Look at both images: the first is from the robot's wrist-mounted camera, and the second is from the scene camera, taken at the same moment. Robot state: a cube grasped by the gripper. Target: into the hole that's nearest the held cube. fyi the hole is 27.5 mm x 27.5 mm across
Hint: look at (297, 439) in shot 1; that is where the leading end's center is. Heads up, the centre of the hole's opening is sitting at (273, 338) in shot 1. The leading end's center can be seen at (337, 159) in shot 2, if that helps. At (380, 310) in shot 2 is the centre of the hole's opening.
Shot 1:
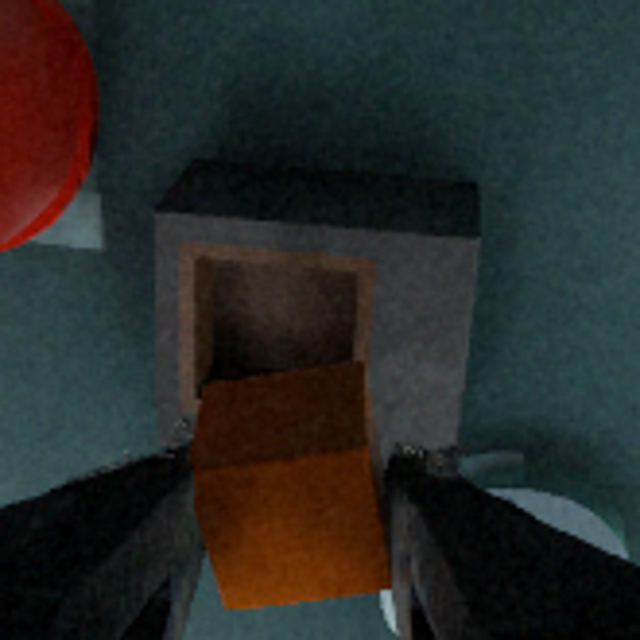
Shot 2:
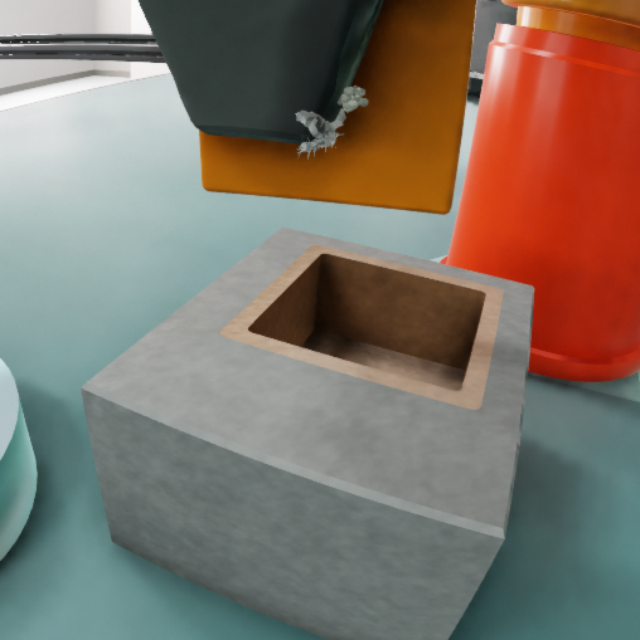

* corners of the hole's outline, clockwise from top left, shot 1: (194, 256), (359, 271), (349, 417), (194, 400)
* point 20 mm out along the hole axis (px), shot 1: (252, 395)
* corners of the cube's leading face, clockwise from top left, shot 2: (258, 121), (439, 137), (451, 218), (200, 193)
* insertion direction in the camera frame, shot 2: [-0.05, 0.89, 0.45]
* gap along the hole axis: 21.9 mm
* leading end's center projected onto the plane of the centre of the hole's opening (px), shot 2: (320, 323)
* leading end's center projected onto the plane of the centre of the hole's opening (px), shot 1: (315, 374)
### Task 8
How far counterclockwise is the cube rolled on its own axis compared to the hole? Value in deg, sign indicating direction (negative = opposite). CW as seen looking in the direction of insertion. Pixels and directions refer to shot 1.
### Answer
13
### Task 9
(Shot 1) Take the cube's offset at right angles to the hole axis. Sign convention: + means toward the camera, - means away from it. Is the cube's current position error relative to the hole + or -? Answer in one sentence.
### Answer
The error is -.
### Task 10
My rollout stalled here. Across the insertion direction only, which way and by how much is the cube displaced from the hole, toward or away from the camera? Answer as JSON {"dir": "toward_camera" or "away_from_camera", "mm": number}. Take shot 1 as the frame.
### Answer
{"dir": "away_from_camera", "mm": 4.0}
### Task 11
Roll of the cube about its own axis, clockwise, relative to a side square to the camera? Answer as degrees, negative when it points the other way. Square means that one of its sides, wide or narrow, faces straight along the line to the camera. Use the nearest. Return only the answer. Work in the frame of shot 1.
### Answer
-14
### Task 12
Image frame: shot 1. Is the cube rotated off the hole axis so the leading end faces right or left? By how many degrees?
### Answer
left, 6°
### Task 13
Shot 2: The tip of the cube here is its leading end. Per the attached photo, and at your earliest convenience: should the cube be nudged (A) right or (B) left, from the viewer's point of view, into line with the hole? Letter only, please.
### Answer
A
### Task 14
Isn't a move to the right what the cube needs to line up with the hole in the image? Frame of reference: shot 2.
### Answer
Yes
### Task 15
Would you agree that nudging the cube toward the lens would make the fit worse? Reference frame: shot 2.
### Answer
Yes
